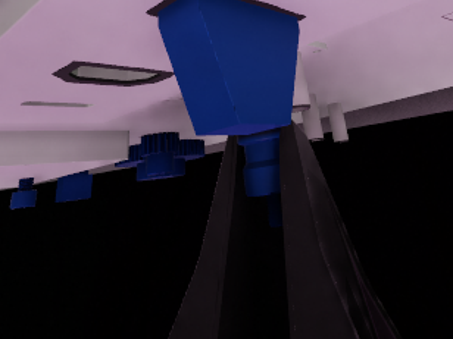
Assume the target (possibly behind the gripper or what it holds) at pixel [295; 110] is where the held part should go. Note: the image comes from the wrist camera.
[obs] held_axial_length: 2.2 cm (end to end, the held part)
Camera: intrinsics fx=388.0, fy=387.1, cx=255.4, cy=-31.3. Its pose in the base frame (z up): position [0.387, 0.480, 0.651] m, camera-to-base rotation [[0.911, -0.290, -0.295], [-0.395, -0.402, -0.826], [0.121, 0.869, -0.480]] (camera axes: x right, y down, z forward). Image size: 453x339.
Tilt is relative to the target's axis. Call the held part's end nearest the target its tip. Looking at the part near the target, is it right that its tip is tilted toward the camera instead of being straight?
Yes
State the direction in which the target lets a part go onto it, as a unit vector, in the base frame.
[0.00, 0.00, -1.00]
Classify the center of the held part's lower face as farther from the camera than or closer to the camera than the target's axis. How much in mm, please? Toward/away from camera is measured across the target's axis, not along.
Unclear from this view: somewhere between 6.0 mm closer and 5.0 mm farther. I'd look again from closer, or from another side.
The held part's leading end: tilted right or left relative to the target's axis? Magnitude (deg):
Left, 1.5 degrees
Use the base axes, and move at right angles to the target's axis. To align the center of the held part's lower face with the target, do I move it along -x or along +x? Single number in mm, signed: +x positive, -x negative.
8.3
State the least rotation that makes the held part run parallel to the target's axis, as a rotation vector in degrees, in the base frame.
[-4, 0, 0]
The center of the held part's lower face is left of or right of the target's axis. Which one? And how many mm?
Left, 9.0 mm
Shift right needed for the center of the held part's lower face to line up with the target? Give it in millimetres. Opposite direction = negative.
9.0
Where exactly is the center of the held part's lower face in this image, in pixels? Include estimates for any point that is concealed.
[262, 126]
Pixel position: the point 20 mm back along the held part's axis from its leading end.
[275, 217]
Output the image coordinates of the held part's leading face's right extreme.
[288, 122]
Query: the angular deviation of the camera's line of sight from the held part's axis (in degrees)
86.9 degrees
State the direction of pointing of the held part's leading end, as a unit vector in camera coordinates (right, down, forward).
[-0.15, -0.89, 0.43]
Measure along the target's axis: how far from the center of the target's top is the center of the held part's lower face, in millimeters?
3.0 mm
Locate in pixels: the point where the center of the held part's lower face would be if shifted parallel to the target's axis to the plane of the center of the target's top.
[260, 114]
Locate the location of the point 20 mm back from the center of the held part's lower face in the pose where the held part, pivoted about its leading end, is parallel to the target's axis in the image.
[273, 218]
